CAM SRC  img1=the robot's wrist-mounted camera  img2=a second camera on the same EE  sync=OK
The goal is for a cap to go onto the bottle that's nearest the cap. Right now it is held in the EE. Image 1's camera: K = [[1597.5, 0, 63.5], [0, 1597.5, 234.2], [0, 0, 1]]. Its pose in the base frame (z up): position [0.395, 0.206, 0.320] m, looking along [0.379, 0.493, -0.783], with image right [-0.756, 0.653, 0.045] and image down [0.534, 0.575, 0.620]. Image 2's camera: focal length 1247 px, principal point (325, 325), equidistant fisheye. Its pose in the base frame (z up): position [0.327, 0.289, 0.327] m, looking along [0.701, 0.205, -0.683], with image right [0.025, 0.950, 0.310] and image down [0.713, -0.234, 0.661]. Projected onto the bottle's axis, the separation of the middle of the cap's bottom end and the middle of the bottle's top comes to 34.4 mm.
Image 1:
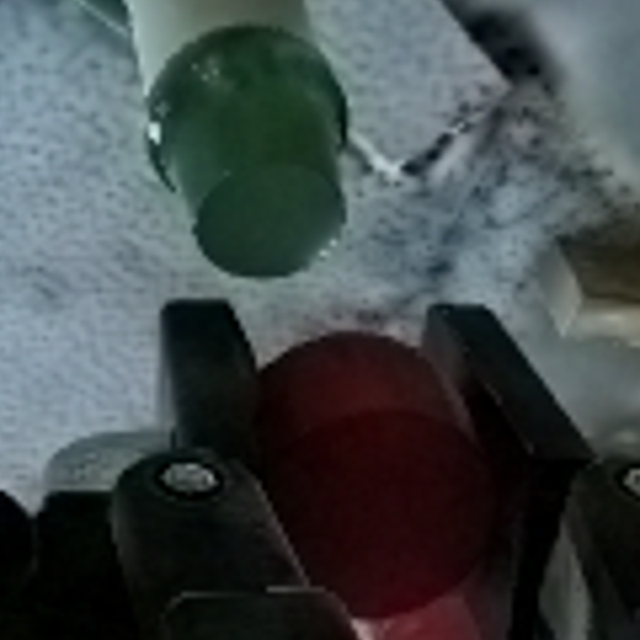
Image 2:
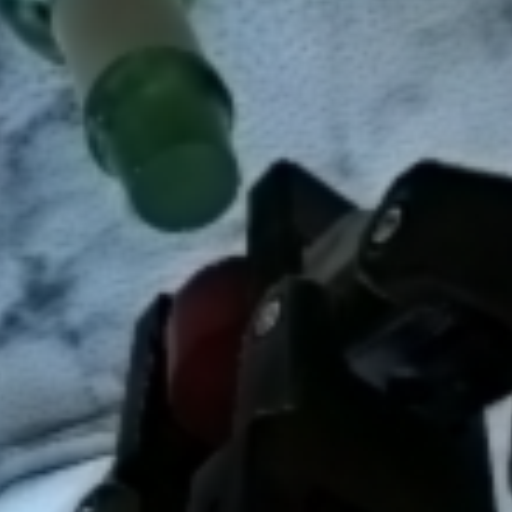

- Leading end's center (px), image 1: (344, 433)
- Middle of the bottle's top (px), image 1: (269, 222)
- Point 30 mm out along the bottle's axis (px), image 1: (313, 404)
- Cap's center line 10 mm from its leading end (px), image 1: (361, 490)
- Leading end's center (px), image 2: (253, 323)
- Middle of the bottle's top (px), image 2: (186, 188)
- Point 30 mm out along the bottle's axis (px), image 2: (236, 314)
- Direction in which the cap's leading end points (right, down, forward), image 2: [-0.11, -0.61, 0.79]
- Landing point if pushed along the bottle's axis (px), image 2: (193, 176)
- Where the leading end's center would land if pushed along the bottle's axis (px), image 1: (290, 220)
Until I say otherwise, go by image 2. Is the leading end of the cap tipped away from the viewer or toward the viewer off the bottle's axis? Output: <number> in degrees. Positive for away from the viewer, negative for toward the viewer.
+9
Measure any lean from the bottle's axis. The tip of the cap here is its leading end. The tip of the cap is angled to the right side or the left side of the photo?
It is angled to the right side.
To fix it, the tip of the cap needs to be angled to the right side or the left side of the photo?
It needs to be angled to the left side.
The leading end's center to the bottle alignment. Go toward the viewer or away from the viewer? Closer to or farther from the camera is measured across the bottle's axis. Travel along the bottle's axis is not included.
Away
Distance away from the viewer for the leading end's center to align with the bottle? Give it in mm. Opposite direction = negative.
+1.6
